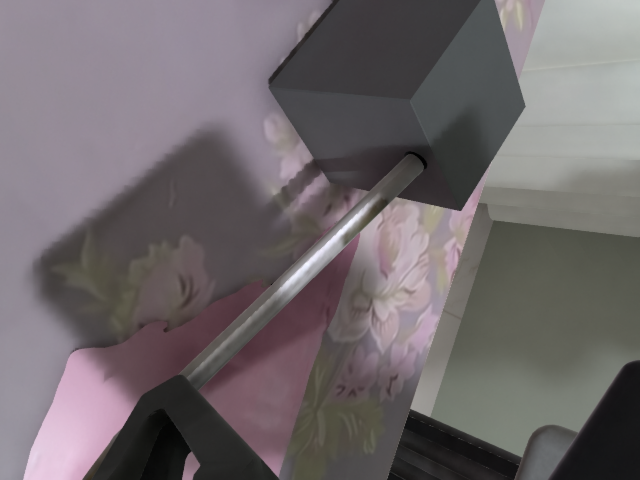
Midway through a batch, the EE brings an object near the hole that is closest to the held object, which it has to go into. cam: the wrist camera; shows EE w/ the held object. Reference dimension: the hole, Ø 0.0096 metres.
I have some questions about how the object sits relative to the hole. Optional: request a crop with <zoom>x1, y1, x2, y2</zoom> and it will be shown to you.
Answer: <zoom>360, 120, 460, 220</zoom>
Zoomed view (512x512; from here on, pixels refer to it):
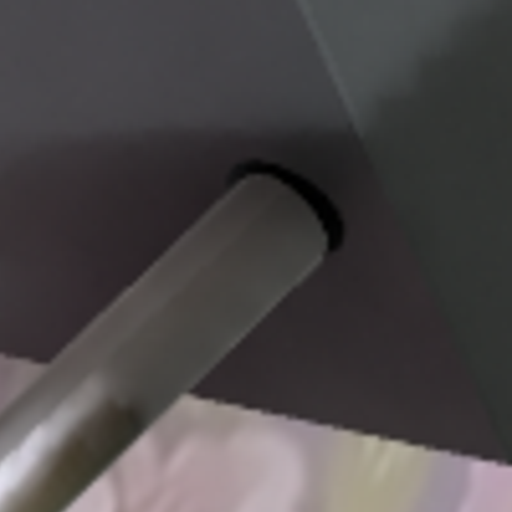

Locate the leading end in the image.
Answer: (283, 217)

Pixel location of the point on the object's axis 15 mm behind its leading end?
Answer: (145, 351)

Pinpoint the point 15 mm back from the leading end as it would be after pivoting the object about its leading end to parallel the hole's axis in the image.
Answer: (177, 376)

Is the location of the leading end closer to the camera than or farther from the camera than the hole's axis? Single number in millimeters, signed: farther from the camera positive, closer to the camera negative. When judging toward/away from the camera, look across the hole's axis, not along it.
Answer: -2.0

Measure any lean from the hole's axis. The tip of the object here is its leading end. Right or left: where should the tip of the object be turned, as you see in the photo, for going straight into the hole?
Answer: left

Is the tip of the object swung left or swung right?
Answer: It's swung right.

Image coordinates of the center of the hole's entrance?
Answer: (285, 207)

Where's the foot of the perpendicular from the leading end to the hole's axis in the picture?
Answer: (272, 227)

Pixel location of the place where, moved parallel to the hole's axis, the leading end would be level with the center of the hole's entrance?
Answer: (297, 198)

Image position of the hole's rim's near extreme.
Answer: (305, 178)

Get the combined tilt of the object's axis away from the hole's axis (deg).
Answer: 10.6
